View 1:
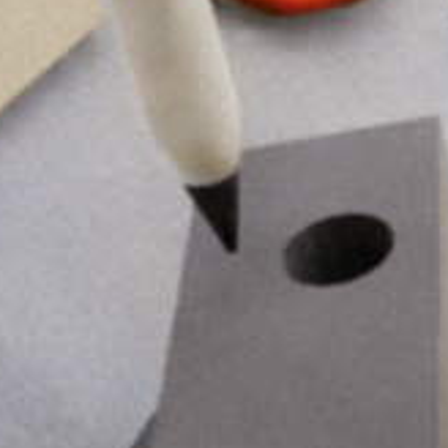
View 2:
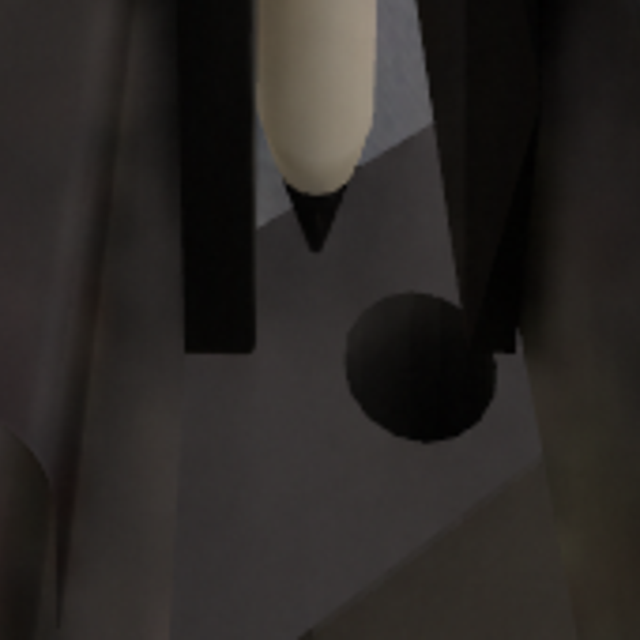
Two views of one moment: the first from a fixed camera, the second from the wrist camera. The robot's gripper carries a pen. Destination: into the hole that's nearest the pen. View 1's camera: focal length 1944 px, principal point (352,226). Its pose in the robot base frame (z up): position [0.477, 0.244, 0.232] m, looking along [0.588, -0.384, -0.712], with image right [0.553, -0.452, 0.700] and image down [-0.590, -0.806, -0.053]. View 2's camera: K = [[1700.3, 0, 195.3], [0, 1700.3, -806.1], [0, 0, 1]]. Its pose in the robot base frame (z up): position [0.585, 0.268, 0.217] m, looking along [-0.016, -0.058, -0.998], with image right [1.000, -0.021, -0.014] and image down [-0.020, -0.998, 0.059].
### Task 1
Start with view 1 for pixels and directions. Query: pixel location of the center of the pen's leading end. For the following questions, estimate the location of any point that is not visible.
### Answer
(233,254)
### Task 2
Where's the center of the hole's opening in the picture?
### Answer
(337,249)
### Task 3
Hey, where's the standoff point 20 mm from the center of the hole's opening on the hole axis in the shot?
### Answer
(291,97)
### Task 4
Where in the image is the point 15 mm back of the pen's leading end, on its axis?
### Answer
(200,142)
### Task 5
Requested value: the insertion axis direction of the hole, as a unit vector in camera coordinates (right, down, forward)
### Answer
[0.23, 0.79, 0.57]
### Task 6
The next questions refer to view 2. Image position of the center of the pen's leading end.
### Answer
(315,253)
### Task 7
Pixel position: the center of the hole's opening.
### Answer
(419,364)
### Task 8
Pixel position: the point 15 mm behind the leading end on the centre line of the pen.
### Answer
(315,132)
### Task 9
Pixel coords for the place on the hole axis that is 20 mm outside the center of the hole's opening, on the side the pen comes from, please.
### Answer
(424,187)
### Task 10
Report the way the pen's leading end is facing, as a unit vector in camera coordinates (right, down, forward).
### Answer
[0.03, 0.92, 0.39]
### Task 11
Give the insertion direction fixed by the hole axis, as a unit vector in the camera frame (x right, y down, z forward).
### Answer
[0.02, 0.94, 0.34]
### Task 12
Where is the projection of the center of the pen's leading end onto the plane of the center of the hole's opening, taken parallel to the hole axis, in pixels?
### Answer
(315,285)
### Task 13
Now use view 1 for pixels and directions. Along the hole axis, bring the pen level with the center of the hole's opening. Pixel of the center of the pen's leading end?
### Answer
(243,282)
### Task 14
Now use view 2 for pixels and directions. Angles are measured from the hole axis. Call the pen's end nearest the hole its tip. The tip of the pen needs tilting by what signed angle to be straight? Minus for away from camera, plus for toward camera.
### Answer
+3°
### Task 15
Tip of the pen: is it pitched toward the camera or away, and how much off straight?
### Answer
Away, 3°
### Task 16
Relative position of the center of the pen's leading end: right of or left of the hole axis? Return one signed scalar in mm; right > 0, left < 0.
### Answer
-9
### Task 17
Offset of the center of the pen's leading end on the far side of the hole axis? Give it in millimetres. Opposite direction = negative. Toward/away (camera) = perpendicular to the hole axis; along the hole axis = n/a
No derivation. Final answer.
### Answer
+6
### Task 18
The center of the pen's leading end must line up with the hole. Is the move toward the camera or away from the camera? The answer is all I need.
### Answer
toward
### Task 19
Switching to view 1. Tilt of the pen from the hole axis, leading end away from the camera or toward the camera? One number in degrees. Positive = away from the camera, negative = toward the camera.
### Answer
+3
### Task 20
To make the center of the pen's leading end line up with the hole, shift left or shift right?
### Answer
right
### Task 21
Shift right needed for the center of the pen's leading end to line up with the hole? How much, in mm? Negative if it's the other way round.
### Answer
+11
